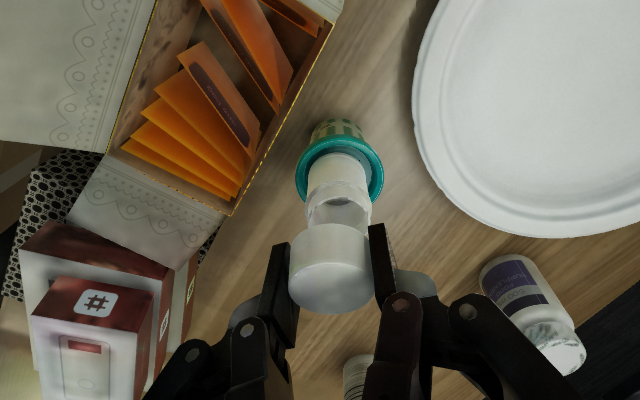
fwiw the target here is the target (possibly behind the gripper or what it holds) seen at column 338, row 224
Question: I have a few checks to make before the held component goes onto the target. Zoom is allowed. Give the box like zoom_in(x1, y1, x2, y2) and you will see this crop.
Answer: zoom_in(230, 100, 440, 310)
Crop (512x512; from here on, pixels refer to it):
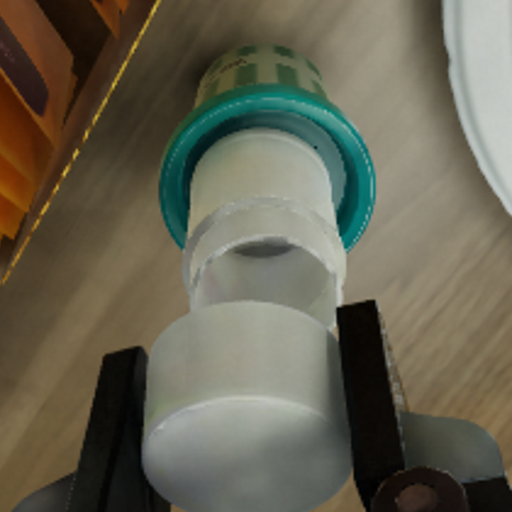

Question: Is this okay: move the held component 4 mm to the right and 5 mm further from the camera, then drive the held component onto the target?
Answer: Not yet. Swing the held component's tail end 12 degrees nearer to the camera, pivoting on its leading end. Then make that move, and slide it straight on.

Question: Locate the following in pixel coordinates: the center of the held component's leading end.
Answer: (246, 368)

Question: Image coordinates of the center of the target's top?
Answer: (265, 302)

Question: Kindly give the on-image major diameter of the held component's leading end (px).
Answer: 197 px

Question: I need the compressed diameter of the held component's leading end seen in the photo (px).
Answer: 130 px

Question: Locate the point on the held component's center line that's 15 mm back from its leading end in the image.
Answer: (247, 443)

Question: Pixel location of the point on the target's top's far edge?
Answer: (265, 365)

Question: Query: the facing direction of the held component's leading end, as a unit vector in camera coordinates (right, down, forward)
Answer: [0.01, -0.67, 0.74]

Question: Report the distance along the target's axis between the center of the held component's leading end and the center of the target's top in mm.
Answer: 28 mm

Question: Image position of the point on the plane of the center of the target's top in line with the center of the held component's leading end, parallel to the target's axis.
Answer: (246, 279)

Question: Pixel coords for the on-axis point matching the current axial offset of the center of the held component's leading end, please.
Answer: (267, 393)

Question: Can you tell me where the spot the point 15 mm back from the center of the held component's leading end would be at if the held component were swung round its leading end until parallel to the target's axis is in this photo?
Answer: (246, 429)

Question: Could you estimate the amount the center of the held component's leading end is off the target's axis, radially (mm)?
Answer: 6 mm
